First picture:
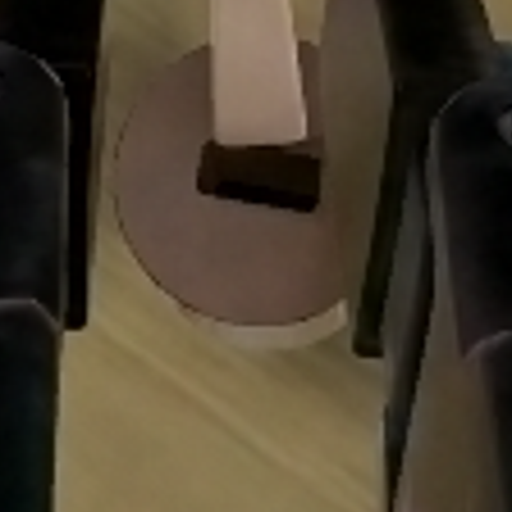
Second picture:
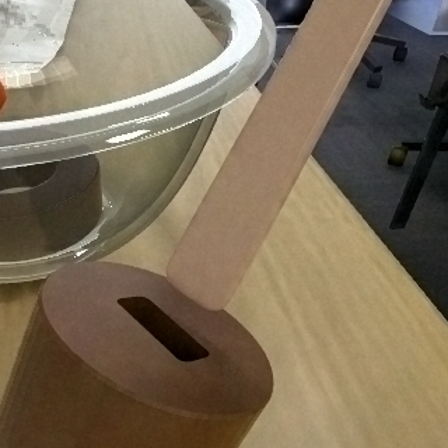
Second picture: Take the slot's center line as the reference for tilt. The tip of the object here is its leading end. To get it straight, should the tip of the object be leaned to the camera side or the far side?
Lean it 3° to the far side.

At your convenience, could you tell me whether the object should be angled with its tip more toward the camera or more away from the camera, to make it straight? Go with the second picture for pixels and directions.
Away

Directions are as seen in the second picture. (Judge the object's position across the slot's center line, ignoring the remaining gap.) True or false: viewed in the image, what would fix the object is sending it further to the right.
False

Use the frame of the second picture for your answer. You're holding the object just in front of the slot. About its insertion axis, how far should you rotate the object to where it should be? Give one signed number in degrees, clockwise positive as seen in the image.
+14°

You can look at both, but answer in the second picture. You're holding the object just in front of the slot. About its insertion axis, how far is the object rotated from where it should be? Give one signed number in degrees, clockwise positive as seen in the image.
-14°

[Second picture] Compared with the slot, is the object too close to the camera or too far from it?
Too far

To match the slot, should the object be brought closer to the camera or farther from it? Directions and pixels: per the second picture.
Closer

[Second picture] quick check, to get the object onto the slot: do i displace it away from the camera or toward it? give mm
toward the camera, 4 mm

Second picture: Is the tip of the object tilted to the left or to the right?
The tip is tilted to the left.
